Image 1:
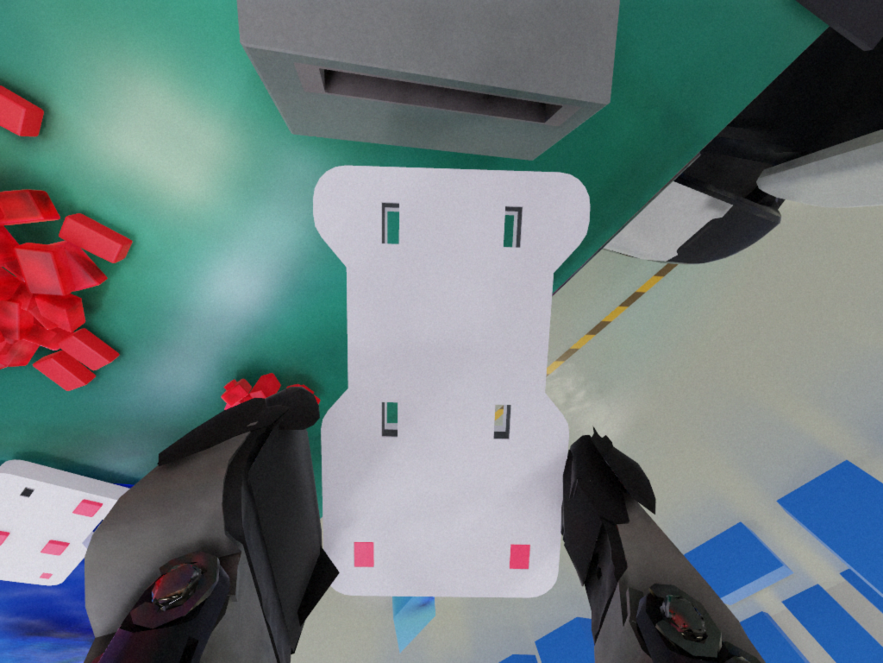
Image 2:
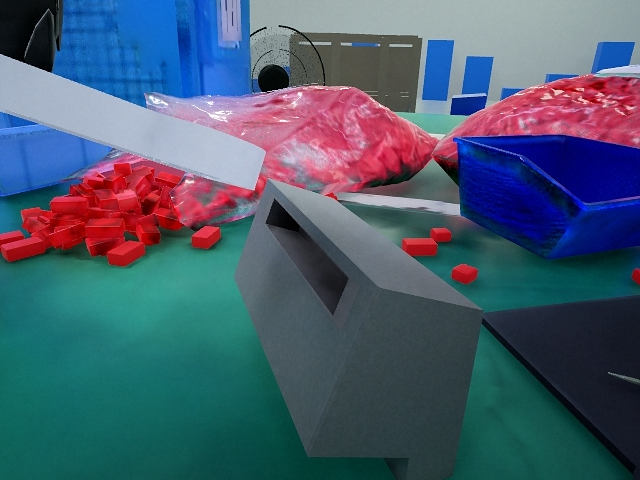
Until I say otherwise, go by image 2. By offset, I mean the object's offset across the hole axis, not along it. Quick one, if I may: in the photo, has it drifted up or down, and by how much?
Up, 17.5 mm

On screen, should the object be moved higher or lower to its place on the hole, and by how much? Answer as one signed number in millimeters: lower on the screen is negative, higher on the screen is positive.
-17.5 mm

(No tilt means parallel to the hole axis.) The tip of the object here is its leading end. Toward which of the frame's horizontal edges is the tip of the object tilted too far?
Toward the bottom edge

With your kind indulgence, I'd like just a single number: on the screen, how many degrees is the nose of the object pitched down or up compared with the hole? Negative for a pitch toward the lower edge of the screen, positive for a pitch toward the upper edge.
-2°

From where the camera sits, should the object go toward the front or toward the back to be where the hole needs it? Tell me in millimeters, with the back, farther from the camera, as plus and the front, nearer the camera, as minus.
+2.0 mm
